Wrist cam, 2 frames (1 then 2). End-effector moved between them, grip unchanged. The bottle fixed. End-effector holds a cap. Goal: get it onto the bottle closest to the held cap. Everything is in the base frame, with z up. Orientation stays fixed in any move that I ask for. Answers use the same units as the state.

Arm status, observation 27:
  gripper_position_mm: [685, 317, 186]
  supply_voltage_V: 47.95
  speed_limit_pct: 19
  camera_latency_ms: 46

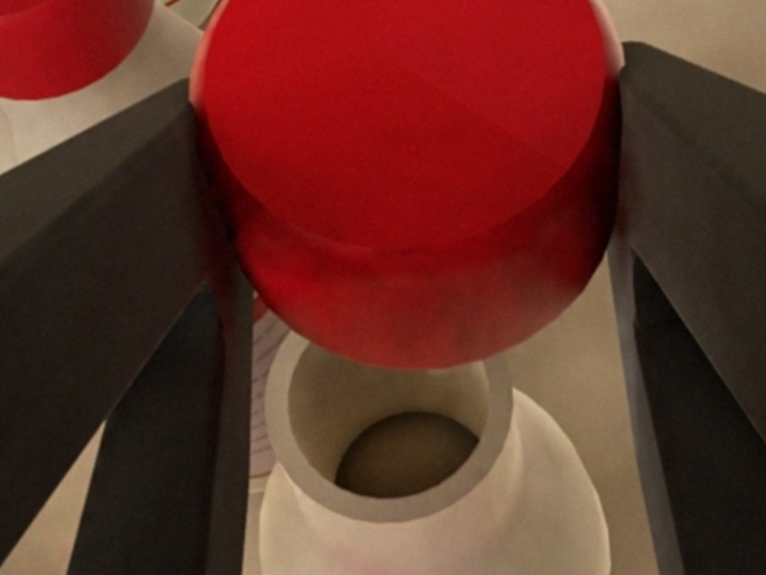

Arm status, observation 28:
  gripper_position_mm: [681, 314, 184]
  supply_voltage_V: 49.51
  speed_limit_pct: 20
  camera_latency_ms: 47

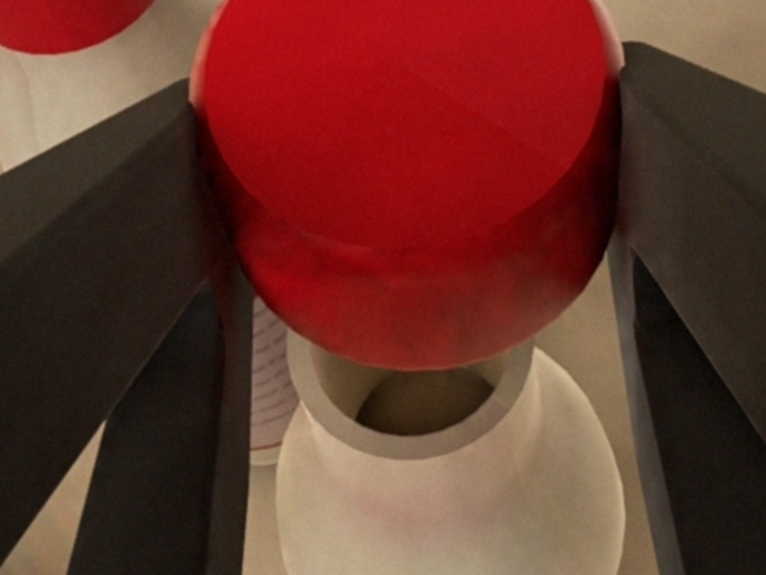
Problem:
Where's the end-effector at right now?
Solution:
[681, 314, 184]

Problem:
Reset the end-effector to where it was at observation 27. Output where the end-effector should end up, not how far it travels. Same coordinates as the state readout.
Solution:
[685, 317, 186]
